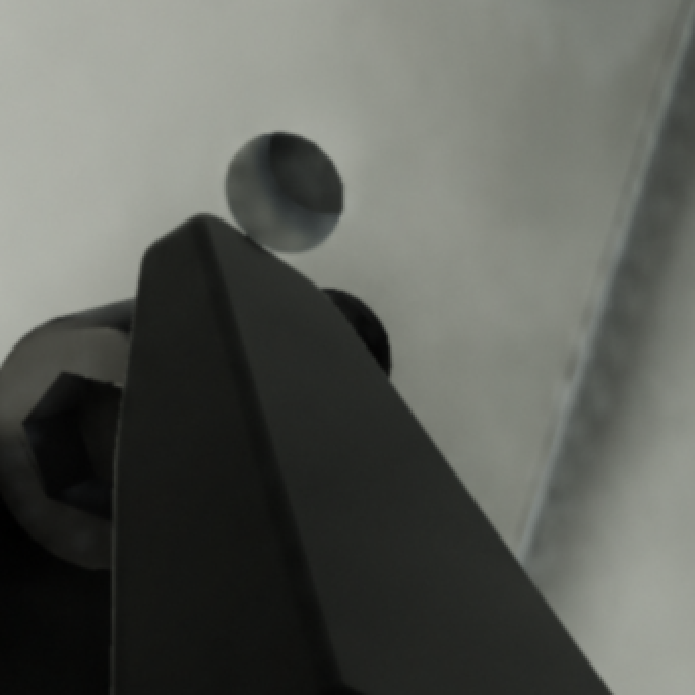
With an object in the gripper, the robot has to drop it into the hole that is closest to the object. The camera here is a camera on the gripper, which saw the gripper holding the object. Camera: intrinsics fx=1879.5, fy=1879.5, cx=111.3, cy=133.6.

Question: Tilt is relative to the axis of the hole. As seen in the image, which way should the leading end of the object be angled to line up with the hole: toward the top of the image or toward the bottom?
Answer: top
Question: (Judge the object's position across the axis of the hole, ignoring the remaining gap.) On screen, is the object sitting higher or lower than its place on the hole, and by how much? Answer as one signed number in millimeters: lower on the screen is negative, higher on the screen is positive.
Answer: -3.7 mm
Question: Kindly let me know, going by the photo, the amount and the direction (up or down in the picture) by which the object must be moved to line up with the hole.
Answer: Up, 3.7 mm
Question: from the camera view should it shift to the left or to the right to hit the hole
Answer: to the left
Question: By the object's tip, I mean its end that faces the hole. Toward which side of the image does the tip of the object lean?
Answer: Right
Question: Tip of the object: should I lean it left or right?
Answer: Left.
